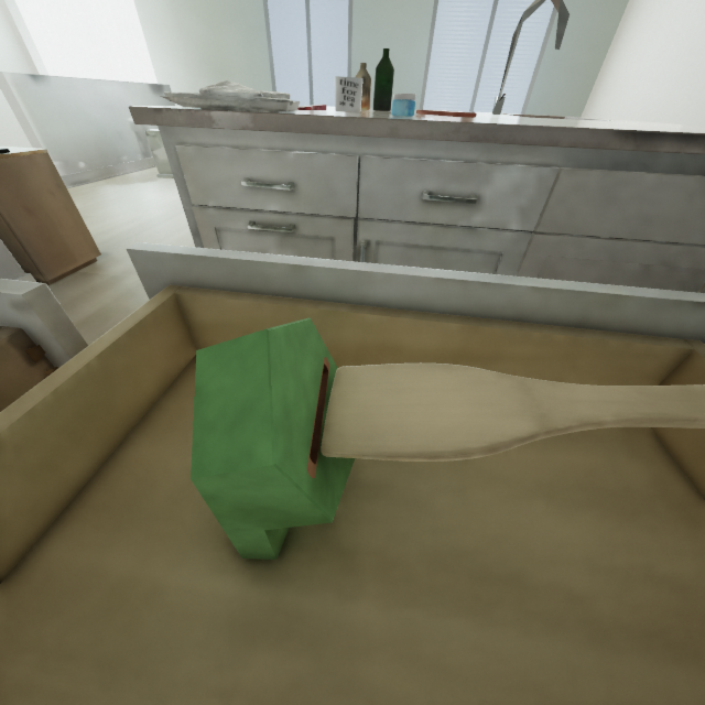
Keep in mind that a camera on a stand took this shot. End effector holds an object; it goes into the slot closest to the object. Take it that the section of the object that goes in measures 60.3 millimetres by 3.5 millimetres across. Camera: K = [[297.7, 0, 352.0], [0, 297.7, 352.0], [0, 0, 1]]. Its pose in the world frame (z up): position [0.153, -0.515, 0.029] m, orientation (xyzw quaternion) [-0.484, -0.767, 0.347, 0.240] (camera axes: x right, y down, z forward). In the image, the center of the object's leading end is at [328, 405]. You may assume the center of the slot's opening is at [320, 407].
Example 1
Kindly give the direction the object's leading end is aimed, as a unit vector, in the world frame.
[0.33, -0.93, -0.14]

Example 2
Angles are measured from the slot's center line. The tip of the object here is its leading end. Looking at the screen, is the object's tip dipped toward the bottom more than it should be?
No

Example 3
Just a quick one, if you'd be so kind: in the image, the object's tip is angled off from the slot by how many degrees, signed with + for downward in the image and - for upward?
-12°

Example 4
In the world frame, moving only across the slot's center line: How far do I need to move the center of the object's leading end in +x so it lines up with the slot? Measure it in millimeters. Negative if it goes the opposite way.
0

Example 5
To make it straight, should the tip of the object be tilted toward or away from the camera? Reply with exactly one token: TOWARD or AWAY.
AWAY

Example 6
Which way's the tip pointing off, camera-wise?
Toward the camera.

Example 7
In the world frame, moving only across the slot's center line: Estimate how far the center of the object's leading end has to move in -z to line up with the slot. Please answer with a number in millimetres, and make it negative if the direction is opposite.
0

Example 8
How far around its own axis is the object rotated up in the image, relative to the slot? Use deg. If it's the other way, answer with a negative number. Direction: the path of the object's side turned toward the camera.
1

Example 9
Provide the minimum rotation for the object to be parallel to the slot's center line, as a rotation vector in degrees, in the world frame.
[14, 4, 3]

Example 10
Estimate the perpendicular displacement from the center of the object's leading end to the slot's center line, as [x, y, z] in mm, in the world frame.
[0.2, 0.0, 0.3]
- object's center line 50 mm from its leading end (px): [424, 405]
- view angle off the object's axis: 77°
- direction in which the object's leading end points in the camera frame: [-0.99, 0.02, 0.14]
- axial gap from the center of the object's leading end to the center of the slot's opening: 4 mm
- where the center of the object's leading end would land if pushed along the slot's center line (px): [320, 407]
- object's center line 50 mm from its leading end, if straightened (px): [421, 385]
